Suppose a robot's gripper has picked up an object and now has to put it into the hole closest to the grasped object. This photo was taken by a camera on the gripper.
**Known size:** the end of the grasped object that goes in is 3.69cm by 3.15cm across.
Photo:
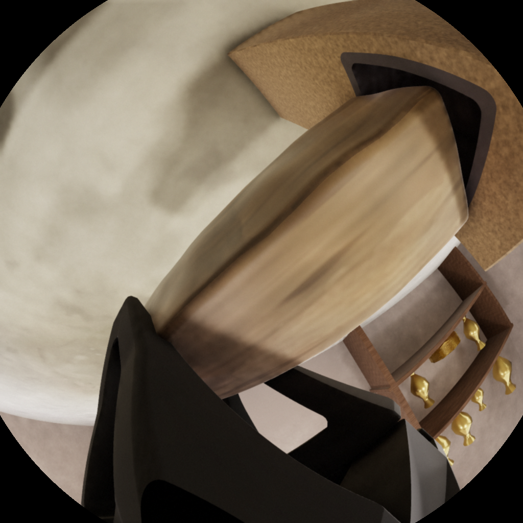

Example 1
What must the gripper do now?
Roll the object 23 degrees clockwise, as seen from its tail end. Shift the object 2.2 mm toward the top of the picture and 1.9 mm nearer to the camera. Then slide it straight in.

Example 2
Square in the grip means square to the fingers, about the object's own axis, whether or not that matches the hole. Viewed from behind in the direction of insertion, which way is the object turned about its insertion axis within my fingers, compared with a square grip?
Anticlockwise

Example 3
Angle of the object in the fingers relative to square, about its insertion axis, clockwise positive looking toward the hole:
-16°
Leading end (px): (417, 149)
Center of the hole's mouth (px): (415, 139)
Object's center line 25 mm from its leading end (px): (355, 207)
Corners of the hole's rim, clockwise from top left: (347, 60), (485, 104), (454, 217), (379, 158)
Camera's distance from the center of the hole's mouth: 6.1 cm
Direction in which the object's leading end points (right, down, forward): [0.72, -0.64, -0.27]
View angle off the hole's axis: 53 degrees
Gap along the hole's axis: 0.6 mm
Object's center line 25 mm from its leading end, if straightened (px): (355, 206)
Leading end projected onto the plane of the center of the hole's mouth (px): (418, 148)
